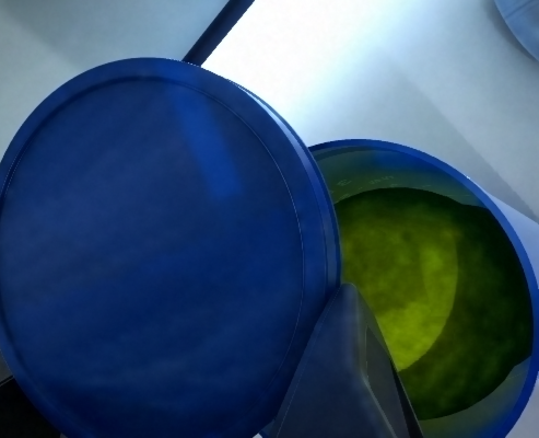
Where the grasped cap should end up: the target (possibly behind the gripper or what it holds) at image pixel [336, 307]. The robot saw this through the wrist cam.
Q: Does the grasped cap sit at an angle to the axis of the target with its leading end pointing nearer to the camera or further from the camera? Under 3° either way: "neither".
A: Further
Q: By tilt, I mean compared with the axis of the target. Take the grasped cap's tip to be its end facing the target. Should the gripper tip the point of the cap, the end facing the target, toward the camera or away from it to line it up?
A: Toward the camera
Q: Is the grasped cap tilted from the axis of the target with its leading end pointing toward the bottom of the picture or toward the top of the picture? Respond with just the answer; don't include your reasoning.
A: Up
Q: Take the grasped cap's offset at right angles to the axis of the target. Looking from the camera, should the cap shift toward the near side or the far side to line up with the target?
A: Near side
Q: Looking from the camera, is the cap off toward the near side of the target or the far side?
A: Far side
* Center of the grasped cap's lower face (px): (149, 258)
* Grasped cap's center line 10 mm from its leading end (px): (121, 261)
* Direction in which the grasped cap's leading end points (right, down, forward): [0.46, 0.00, 0.89]
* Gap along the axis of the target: 31.3 mm
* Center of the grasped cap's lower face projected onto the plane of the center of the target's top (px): (233, 259)
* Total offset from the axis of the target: 29.5 mm
